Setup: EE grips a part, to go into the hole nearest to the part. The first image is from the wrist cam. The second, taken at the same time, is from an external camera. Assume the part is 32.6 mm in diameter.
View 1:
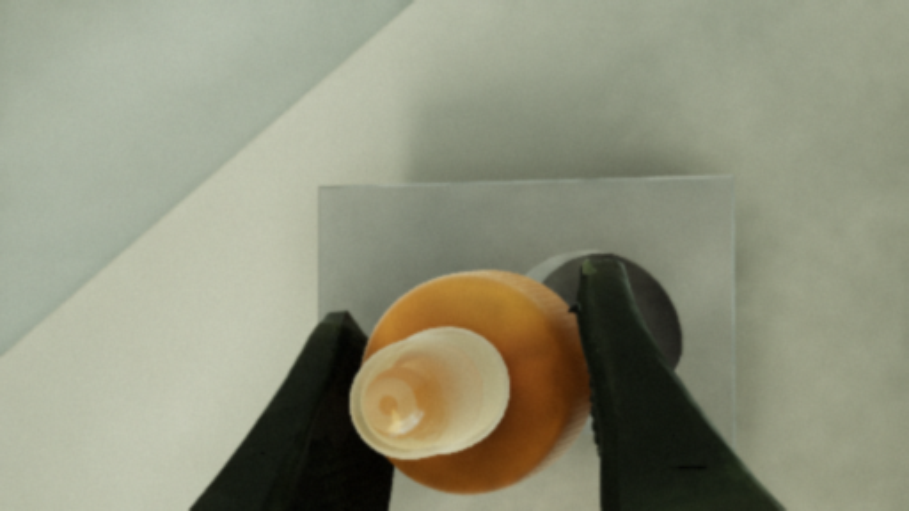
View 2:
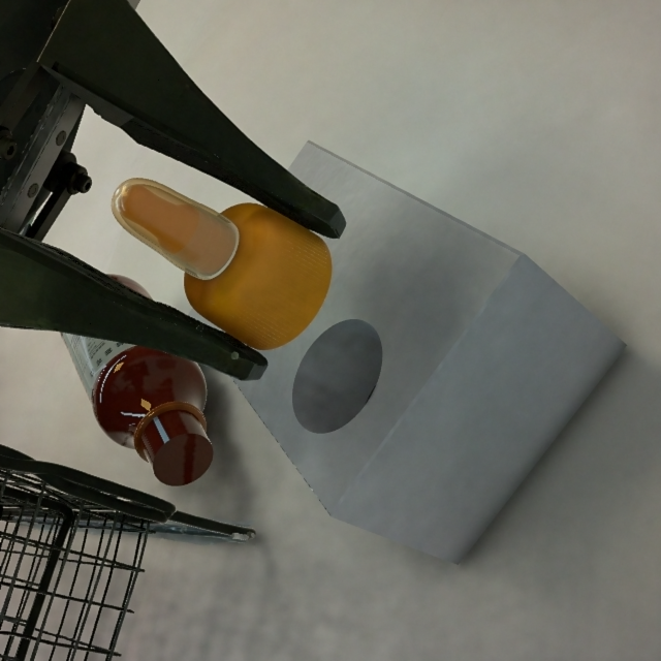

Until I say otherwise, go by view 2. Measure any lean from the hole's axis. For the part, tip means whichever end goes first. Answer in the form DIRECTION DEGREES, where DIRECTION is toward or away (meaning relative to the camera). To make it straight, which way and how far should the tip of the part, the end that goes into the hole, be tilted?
toward 5

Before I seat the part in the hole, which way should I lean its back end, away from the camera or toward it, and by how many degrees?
Away from the camera, by 5 degrees.

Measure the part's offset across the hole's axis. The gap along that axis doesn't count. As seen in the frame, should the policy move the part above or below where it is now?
Below
